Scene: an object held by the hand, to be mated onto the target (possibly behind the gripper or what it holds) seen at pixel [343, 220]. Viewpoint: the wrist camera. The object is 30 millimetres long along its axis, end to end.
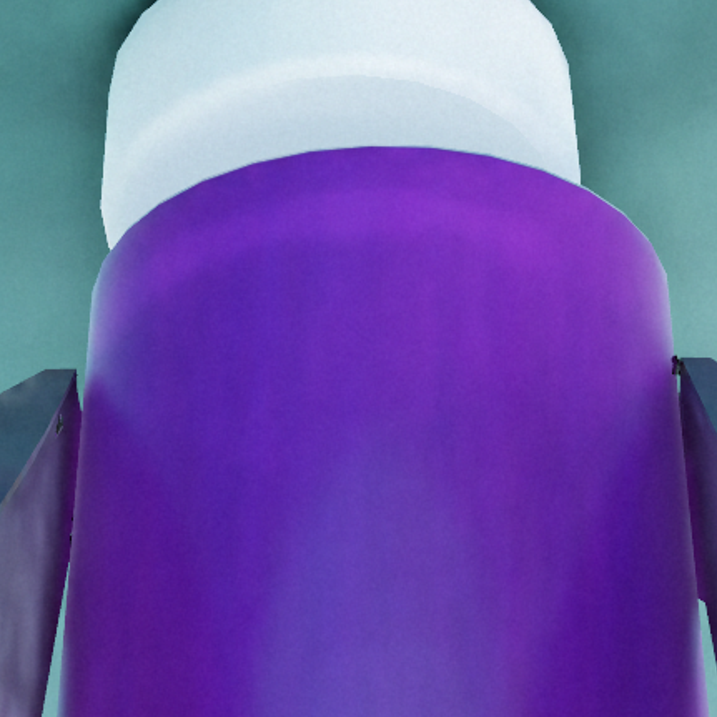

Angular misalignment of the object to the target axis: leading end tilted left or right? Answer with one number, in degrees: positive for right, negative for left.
1

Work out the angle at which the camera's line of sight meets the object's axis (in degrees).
59 deg

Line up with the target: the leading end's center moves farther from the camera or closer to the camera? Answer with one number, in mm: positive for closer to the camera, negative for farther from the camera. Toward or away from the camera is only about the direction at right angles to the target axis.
3.0

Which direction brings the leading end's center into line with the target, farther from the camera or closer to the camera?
closer

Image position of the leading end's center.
(381, 305)

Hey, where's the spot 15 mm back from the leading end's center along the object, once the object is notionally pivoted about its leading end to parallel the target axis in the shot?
(391, 593)

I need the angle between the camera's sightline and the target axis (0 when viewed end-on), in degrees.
51 deg

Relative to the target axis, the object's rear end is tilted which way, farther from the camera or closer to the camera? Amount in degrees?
farther, 6 deg

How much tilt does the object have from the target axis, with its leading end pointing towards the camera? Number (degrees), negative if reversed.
6

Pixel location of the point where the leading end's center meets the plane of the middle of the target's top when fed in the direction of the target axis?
(380, 258)

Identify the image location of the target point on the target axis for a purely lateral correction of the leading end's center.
(344, 267)
